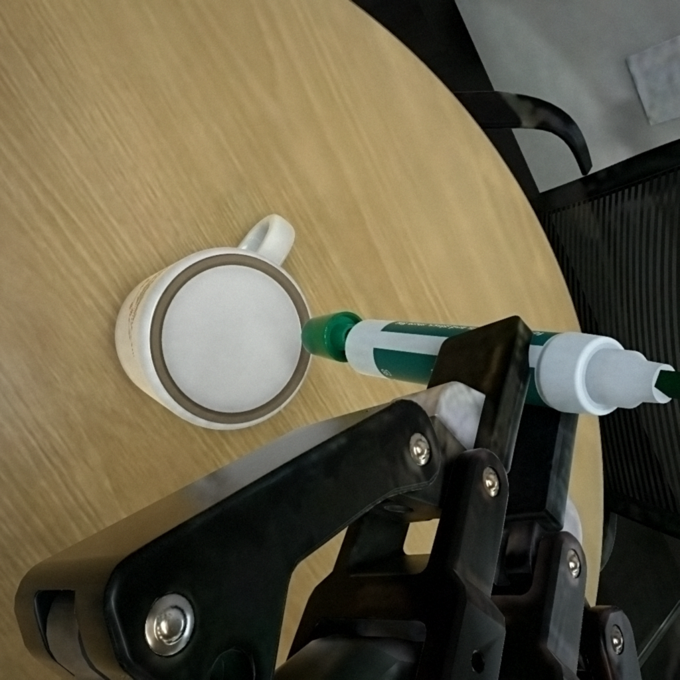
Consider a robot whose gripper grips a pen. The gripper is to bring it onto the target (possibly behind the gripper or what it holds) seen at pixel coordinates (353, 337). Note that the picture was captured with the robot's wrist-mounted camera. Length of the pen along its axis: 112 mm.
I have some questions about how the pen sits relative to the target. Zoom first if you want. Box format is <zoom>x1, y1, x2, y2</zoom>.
<zoom>280, 230, 450, 400</zoom>
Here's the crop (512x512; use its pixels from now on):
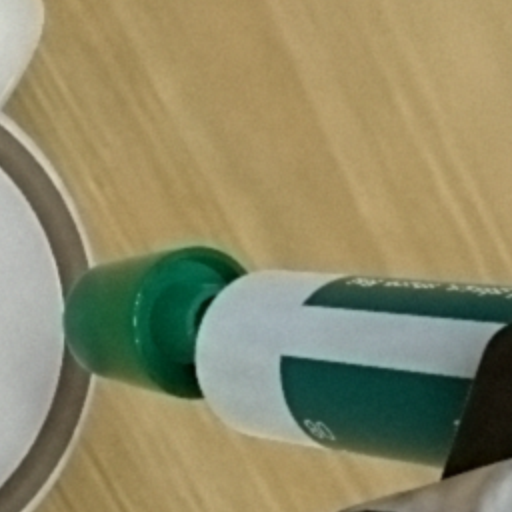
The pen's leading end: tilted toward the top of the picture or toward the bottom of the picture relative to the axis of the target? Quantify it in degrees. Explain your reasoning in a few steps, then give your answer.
Leading end at [265, 353]
30 mm back along its center line: [426, 373]
If it were straight, that would be at [430, 363]
The difference has a component of 9.8 px toward the bottom of the picture
At about 10.47 px/mm, that's 9.8 / 10.47 = 0.9 mm
Its back end leans asin(0.9 / 30) = 2° that way, so its leading end points toward the top of the picture
Answer: up, 2°
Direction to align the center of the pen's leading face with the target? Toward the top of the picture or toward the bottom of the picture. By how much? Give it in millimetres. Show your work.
Leading end at [265, 353], target at [221, 323]
Gap along the axis ≈ 21.2 mm
Pushed straight on, it lands at [171, 347]
Its miss has a component of 25.8 px toward the bottom of the picture
Scale that way ≈ 8.38 px/mm
Offset = 25.8 / 8.38 = 3.1 mm
Answer: up, 3.1 mm
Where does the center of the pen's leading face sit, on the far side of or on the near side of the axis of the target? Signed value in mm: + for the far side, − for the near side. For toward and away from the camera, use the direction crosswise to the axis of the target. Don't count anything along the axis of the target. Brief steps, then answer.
Leading end at [265, 353], target at [221, 323]
Gap along the axis ≈ 21.2 mm
Pushed straight on, it lands at [171, 347]
Its miss has a component of 47.8 px to the near side
Scale that way ≈ 7.28 px/mm
Offset = 47.8 / 7.28 = 6.6 mm
Answer: -6.6
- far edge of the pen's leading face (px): [336, 356]
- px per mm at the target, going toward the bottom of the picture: 8.3
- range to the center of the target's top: 23.4 cm
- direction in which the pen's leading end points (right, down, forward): [-0.47, -0.05, 0.88]
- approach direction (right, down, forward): [-0.49, -0.02, 0.87]
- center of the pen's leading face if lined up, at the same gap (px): [317, 327]
